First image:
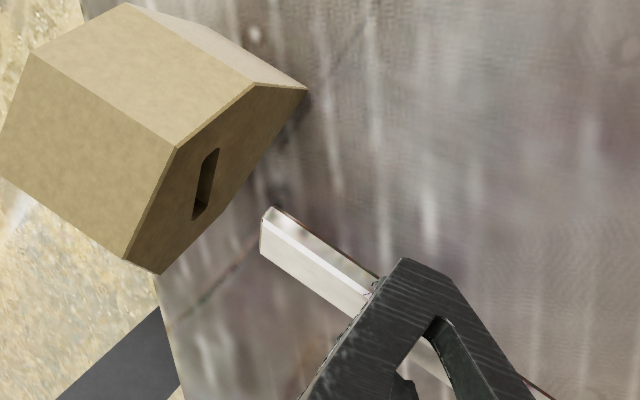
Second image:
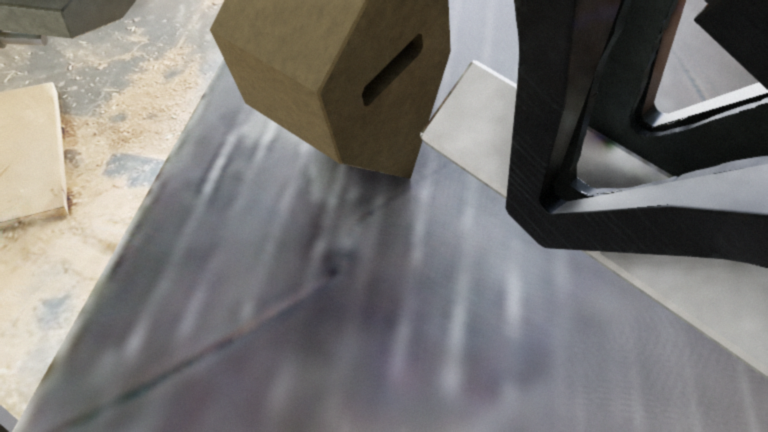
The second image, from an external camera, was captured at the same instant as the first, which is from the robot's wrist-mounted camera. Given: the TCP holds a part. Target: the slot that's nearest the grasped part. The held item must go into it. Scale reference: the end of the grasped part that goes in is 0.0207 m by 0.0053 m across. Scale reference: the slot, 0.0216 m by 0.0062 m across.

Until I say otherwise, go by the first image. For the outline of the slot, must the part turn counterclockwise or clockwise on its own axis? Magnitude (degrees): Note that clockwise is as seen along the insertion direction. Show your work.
Across its leading end, its midline runs from (255, 236) to (268, 217)
Matched to the slot, that would run from (255, 234) to (267, 219)
So it's rolled about 19° counterclockwise
Answer: clockwise, 19°
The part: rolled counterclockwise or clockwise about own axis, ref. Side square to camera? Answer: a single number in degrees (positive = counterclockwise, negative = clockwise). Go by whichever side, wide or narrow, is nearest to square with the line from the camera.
-17
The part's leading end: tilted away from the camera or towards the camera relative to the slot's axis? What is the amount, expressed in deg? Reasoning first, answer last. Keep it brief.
If it were straight, the part would be seen about 79° from end-on
It's seen about 84° from end-on
Its back end leans 84 - 79 = 5° away from the camera, so its leading end points towards the camera
Answer: towards, 5°
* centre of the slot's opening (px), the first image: (204, 186)
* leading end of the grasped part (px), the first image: (261, 226)
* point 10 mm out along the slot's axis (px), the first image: (242, 211)
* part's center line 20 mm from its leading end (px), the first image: (341, 279)
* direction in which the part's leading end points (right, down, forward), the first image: [-0.83, -0.55, 0.06]
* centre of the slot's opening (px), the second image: (393, 69)
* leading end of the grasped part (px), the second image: (445, 98)
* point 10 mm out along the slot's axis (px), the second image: (428, 88)
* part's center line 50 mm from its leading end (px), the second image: (648, 233)
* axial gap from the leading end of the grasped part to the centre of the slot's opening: 15.2 mm
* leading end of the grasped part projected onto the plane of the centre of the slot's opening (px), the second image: (392, 69)
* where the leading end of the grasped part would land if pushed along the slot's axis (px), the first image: (203, 188)
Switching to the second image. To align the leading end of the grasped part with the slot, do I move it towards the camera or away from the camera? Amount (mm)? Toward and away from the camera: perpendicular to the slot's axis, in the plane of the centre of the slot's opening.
away, 0.5 mm
